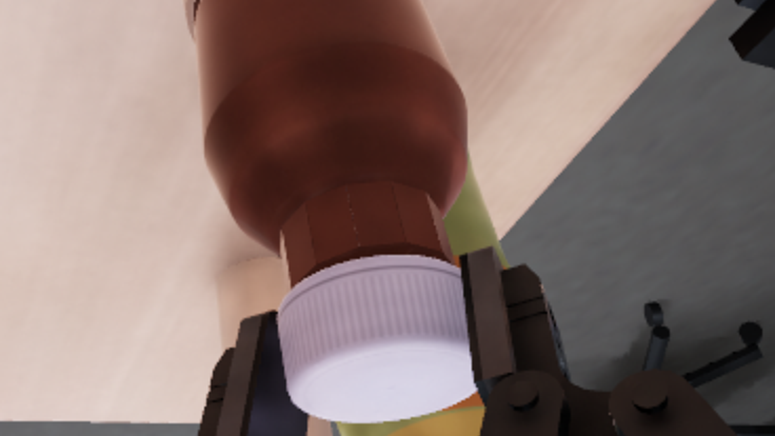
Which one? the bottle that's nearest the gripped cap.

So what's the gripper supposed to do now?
Swing the gripped cap's rear end 4° to the right and 3° toward the viewer, pivoting on its leading end. Then push it straight on.
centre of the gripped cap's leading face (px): (376, 302)
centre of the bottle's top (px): (373, 292)
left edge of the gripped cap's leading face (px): (278, 318)
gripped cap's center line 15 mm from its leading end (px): (386, 369)
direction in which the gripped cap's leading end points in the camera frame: [-0.11, -0.83, 0.55]
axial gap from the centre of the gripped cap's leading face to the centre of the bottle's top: 2.5 mm
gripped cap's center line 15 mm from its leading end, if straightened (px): (391, 367)
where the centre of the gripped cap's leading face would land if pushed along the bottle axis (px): (374, 292)
